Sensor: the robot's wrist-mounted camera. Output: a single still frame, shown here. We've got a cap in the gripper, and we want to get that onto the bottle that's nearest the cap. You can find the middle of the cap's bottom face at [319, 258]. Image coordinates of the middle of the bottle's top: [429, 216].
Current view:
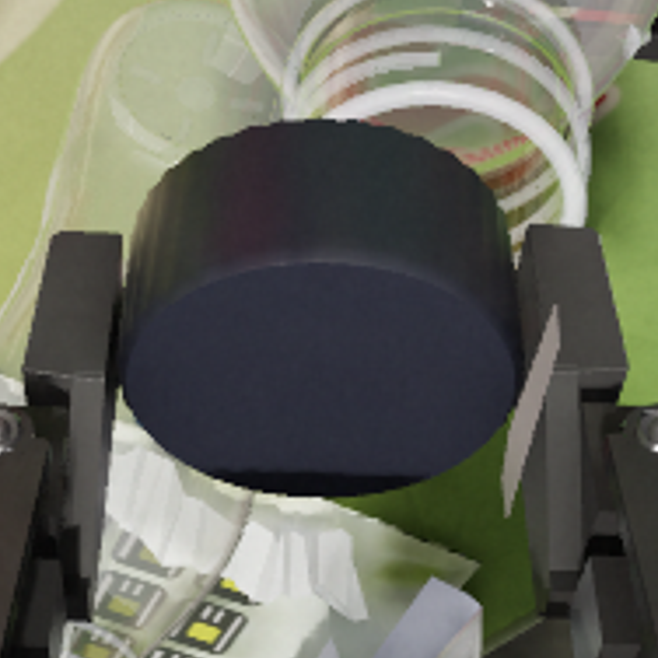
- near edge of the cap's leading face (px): [329, 117]
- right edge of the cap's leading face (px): [509, 263]
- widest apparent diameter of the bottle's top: 308 px
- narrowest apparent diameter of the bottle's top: 234 px
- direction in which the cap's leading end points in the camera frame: [0.02, -0.76, 0.65]
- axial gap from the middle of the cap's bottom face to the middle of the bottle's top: 7.5 mm
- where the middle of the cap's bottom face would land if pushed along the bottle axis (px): [326, 212]
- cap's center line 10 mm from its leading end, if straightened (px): [310, 324]

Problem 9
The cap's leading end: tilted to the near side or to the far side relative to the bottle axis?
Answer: near side

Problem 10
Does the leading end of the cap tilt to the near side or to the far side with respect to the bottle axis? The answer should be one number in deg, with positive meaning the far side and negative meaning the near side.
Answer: -6

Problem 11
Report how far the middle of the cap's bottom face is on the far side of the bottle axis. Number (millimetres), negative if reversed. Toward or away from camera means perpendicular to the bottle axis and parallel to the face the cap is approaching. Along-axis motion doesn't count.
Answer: 0.8

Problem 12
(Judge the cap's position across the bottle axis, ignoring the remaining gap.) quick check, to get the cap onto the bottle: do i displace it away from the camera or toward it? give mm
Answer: toward the camera, 0.8 mm

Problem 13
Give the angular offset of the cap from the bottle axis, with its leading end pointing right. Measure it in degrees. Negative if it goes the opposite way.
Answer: -5

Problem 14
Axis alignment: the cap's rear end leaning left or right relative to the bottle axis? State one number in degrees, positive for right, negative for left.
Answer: 5
